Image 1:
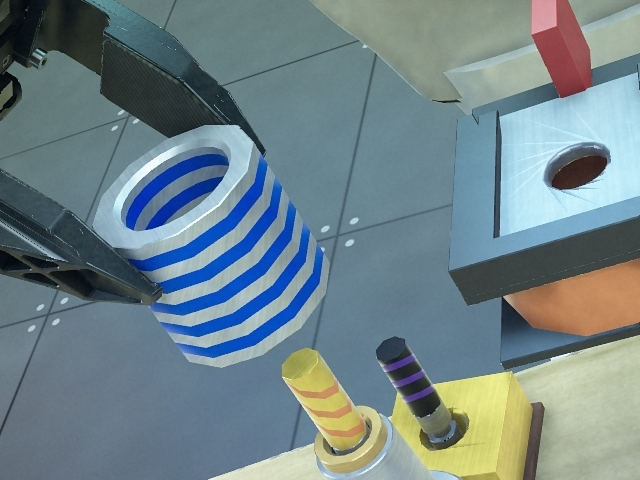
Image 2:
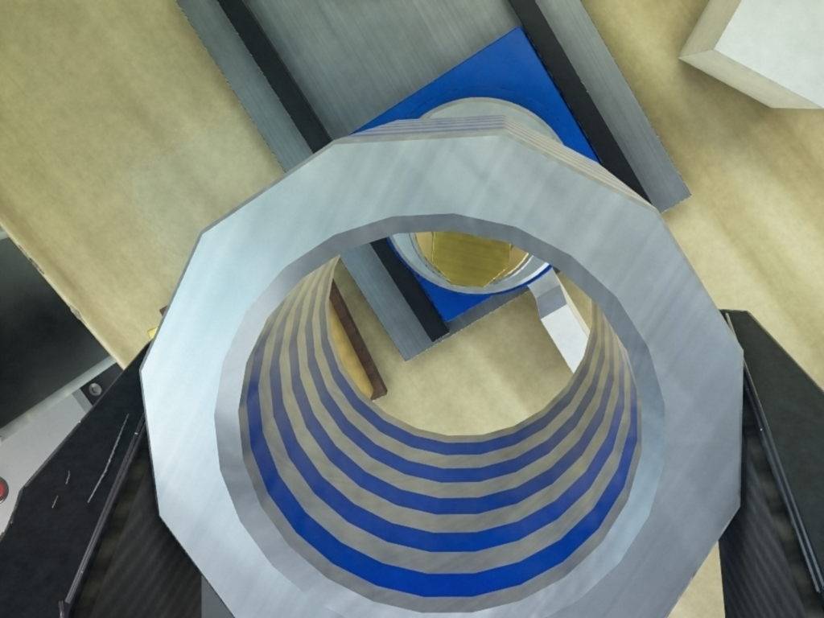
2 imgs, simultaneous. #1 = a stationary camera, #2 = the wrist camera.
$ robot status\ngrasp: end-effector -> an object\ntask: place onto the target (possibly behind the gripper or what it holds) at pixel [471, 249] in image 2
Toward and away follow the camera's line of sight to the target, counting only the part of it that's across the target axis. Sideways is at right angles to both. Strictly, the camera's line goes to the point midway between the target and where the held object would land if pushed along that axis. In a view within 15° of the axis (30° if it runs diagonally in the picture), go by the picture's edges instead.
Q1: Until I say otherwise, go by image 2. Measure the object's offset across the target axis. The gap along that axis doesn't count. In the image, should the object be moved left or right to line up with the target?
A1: Right

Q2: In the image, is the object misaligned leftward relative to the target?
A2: Yes

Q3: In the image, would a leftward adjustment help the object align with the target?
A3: No

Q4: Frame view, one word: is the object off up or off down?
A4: down

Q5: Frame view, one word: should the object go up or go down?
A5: up
